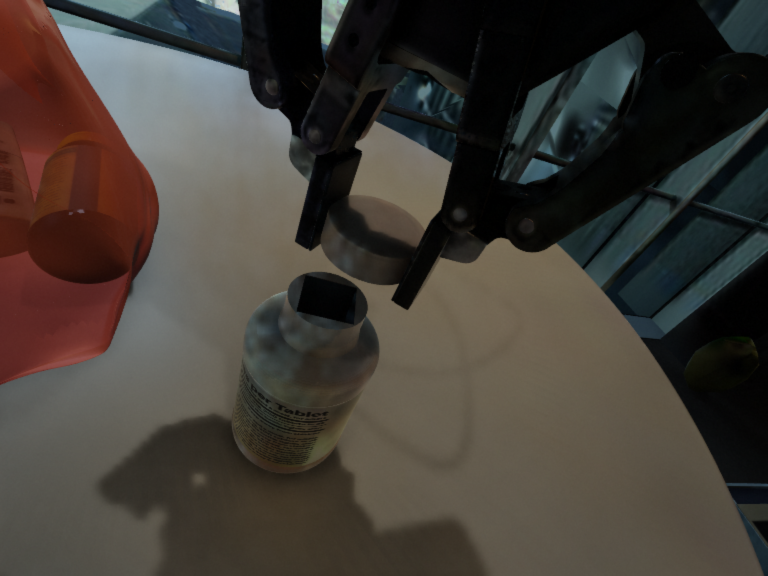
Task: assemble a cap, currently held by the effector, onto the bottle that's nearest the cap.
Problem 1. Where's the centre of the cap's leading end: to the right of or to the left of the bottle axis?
Right

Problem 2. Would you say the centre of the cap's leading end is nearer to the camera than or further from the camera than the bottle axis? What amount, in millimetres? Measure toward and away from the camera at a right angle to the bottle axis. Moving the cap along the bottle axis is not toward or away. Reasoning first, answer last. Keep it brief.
Bottom at [369, 250], bottle at [328, 298]
Gap along the axis ≈ 15.0 mm
Pushed straight on, it lands at [358, 278]
Its miss has a component of 29.0 px further from the camera
Scale that way ≈ 1.6 px/mm
Offset = 29.0 / 1.6 = 18.1 mm
=> Further, 18.1 mm

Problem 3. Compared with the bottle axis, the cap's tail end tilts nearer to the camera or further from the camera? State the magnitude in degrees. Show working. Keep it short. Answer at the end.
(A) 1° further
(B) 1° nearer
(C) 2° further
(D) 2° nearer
Bottom at [369, 250]
10 mm back along its center line: [377, 229]
If it were straight, that would be at [377, 229]
The difference has a component of 0.4 px nearer to the camera
At about 1.33 px/mm, that's 0.4 / 1.33 = 0.3 mm
Its tail end leans asin(0.3 / 10) = 2° that way, so its bottom points further from the camera
=> D

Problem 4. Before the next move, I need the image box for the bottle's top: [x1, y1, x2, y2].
[287, 271, 367, 329]

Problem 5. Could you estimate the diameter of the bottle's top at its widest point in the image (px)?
82 px

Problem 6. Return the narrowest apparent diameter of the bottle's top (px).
54 px

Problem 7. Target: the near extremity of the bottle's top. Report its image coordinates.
[317, 326]

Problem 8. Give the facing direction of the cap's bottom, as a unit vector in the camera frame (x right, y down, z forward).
[-0.33, 0.70, 0.63]

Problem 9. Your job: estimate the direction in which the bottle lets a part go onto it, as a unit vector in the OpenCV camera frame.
[-0.32, 0.73, 0.61]

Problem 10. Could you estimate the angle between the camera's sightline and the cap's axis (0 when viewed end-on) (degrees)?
55°

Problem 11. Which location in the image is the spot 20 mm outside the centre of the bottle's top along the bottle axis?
[342, 257]
